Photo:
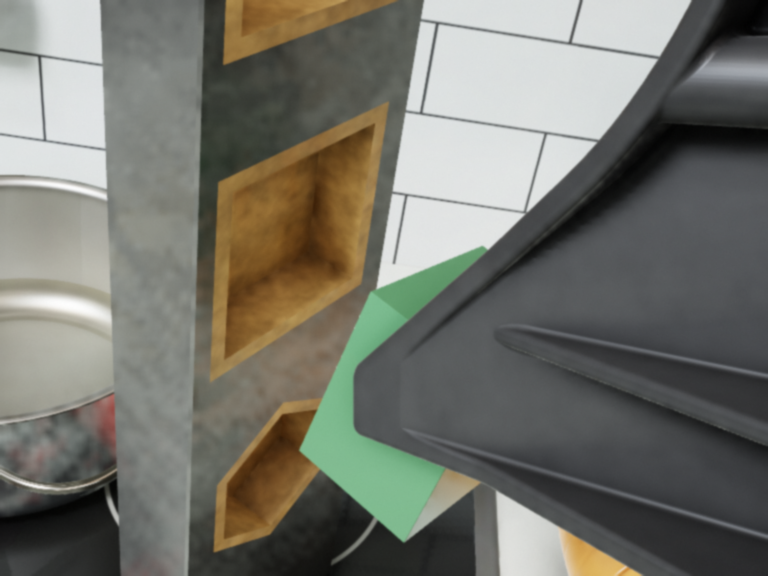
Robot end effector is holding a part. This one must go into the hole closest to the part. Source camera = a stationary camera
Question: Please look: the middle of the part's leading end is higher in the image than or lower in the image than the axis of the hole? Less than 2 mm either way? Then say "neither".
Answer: Lower
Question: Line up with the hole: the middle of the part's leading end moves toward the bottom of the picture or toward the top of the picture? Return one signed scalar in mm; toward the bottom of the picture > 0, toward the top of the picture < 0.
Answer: -7.9
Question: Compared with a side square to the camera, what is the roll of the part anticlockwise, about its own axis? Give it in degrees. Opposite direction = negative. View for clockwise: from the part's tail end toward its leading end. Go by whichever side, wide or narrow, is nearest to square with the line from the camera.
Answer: 34
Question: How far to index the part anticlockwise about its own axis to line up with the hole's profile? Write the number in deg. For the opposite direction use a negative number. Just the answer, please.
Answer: 12
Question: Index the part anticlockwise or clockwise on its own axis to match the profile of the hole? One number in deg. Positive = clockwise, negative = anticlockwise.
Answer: -12
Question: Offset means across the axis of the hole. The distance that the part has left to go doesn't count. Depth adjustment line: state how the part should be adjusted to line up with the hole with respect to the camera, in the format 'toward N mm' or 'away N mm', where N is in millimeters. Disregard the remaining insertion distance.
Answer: toward 4.9 mm
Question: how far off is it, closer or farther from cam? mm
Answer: farther, 4.9 mm
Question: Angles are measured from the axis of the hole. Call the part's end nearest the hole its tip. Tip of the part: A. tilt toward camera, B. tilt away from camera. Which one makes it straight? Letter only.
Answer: B
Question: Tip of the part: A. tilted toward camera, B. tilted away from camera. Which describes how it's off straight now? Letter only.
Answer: A
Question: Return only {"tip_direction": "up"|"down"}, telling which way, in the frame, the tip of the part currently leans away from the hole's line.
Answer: {"tip_direction": "up"}
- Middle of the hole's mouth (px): (300, 240)
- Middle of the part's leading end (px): (393, 344)
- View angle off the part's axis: 71°
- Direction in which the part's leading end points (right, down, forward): [-0.74, -0.57, 0.36]
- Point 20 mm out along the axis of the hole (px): (379, 287)
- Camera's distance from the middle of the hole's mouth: 20.2 cm
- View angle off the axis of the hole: 59°
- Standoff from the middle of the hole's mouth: 26.5 mm
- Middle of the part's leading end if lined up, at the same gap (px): (406, 303)
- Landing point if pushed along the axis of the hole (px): (290, 280)
